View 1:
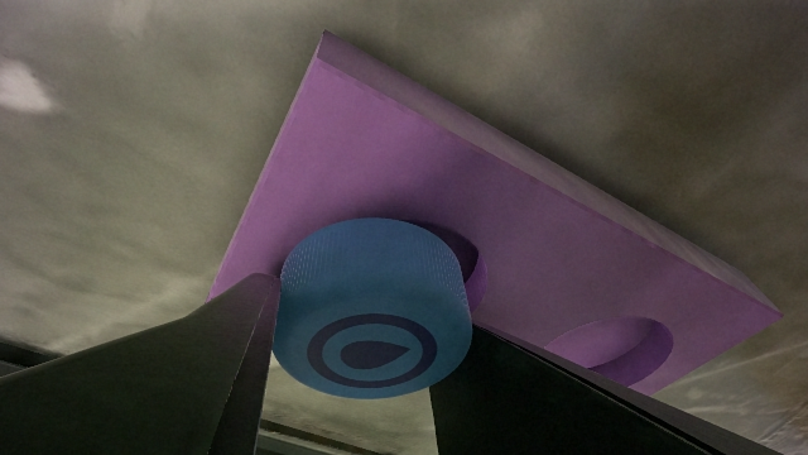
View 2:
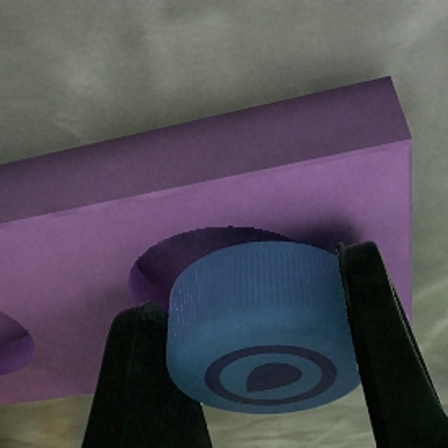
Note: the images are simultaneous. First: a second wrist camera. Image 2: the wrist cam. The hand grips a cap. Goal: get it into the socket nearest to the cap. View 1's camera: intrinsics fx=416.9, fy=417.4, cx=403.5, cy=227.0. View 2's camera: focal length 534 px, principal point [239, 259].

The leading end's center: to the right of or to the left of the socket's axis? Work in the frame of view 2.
Right
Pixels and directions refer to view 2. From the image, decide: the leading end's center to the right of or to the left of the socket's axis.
Right
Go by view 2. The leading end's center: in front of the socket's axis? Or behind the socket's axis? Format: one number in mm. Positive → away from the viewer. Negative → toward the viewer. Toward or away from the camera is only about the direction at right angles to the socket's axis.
-0.4
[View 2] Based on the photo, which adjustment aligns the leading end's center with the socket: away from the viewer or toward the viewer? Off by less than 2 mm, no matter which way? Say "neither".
neither
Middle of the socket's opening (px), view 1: [399, 289]
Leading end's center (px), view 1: [372, 287]
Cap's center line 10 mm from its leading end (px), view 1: [372, 332]
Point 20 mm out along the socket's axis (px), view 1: [406, 382]
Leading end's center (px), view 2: [266, 303]
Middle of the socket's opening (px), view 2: [227, 291]
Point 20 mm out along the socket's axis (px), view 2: [229, 399]
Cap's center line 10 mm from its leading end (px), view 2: [269, 355]
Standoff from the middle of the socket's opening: 3.1 mm
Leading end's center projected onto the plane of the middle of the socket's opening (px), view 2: [265, 289]
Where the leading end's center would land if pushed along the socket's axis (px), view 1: [372, 275]
